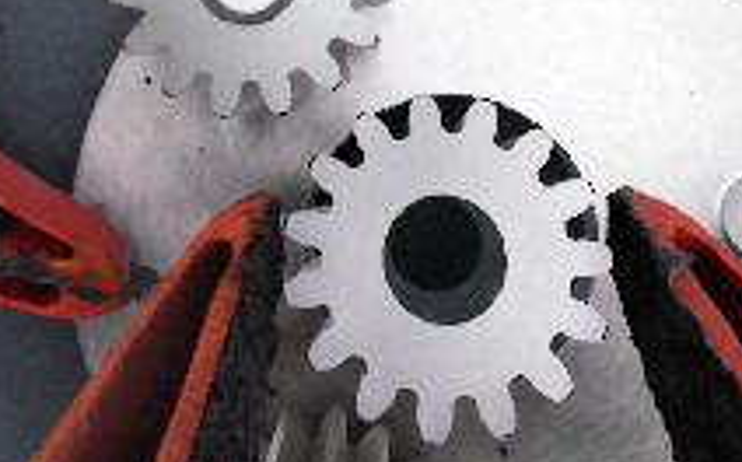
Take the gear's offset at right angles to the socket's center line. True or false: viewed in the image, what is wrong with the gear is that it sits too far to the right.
False
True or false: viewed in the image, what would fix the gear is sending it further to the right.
True
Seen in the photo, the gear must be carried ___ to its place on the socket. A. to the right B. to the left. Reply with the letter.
A
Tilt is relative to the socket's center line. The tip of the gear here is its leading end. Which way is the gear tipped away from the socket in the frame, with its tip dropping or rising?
dropping
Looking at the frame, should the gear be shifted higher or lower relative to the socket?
Lower
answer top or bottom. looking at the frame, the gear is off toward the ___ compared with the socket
top
